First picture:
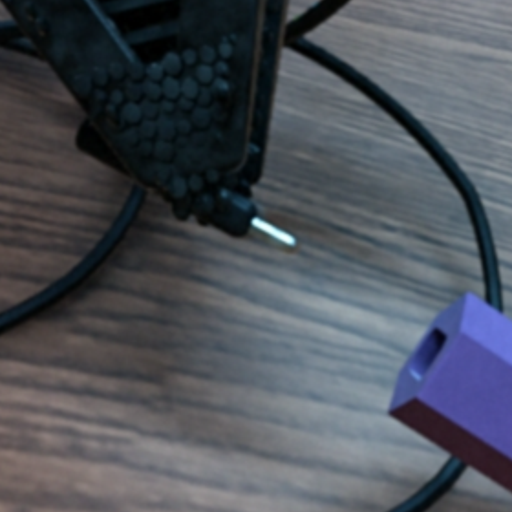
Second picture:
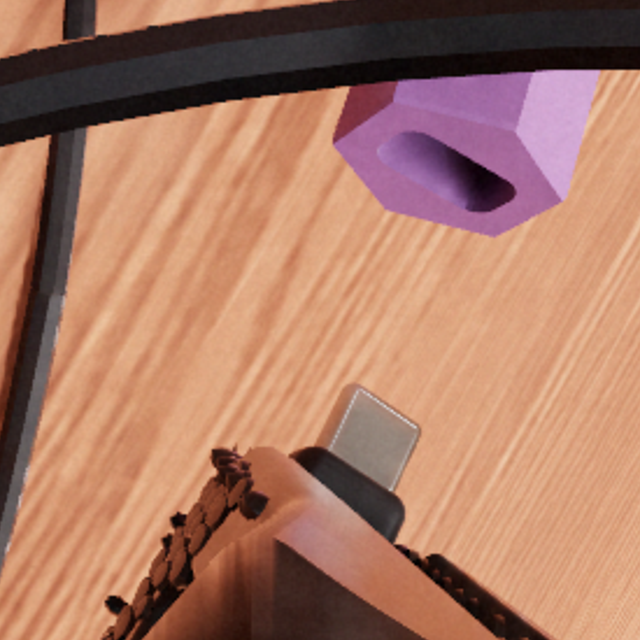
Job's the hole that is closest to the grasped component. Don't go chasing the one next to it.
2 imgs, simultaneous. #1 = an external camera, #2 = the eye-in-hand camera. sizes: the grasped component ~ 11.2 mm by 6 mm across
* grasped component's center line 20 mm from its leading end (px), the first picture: [179, 183]
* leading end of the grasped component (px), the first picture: [297, 249]
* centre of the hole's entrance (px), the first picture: [427, 352]
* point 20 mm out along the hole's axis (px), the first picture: [318, 281]
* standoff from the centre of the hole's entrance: 25.3 mm
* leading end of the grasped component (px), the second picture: [385, 403]
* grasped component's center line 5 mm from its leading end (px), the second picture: [362, 452]
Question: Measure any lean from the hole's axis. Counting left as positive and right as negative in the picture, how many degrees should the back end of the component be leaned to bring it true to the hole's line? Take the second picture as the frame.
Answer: -8°
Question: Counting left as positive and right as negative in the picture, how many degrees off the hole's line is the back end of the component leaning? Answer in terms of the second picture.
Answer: 8°
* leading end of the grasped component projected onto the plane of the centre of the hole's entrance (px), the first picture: [435, 340]
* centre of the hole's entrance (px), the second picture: [446, 173]
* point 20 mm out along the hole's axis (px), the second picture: [390, 357]
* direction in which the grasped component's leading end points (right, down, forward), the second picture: [0.42, -0.81, 0.40]
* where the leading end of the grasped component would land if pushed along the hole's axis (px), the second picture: [457, 164]
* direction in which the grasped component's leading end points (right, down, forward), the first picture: [0.87, 0.49, 0.04]
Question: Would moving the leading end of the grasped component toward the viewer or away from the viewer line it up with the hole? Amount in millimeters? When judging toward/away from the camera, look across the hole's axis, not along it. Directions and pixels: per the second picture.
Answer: 2.1 mm away
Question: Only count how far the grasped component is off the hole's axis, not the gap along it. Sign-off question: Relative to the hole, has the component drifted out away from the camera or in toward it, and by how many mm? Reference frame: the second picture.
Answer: In toward the camera, 2.1 mm
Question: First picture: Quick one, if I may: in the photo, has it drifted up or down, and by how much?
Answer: Up, 2.2 mm
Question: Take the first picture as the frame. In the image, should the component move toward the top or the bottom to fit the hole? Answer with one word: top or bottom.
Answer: bottom
